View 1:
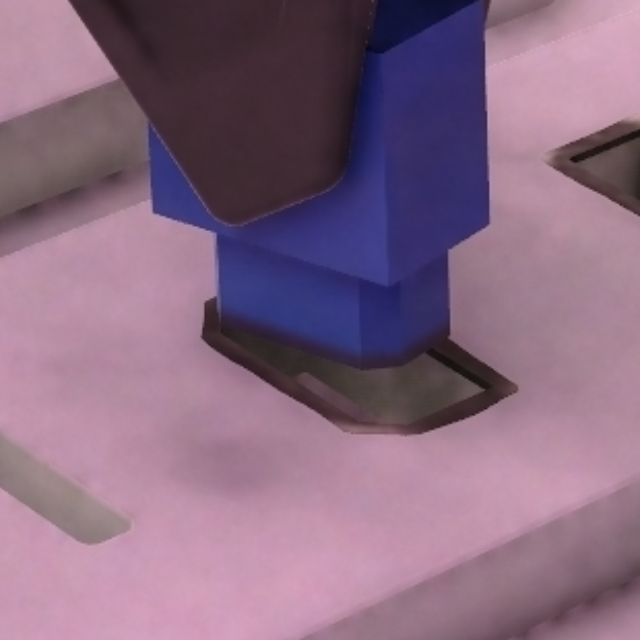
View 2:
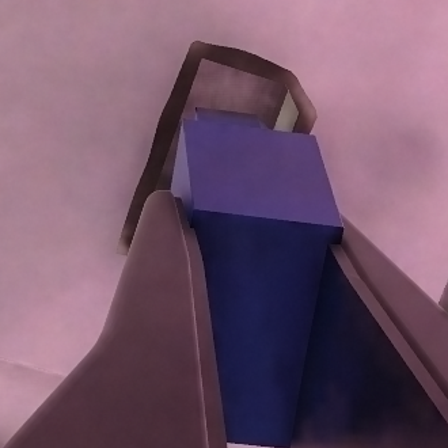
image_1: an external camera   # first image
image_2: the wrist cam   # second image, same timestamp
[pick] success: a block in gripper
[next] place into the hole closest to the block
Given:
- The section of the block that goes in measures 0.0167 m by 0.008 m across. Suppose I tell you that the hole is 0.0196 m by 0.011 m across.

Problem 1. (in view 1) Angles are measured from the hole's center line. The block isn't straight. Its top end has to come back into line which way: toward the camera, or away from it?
toward
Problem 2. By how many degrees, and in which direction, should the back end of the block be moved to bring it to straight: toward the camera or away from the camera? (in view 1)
4°, toward the camera
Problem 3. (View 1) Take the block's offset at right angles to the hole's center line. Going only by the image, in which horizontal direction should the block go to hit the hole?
Rightward
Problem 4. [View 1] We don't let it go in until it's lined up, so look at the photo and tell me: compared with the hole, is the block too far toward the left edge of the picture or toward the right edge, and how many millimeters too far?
Toward the left edge, 1.6 mm
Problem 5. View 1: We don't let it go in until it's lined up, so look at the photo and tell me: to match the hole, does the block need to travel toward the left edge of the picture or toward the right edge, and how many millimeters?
Toward the right edge, 1.6 mm
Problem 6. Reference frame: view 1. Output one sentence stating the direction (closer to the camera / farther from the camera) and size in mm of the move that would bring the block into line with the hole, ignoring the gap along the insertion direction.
Move it 0.8 mm closer to the camera.
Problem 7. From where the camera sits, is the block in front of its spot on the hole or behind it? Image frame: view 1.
behind
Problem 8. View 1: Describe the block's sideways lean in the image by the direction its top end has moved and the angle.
Left, 5°
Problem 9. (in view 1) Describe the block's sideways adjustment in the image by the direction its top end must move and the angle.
Right, 5°
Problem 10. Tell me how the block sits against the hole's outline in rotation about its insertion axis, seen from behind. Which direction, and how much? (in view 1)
Counterclockwise, 11 degrees
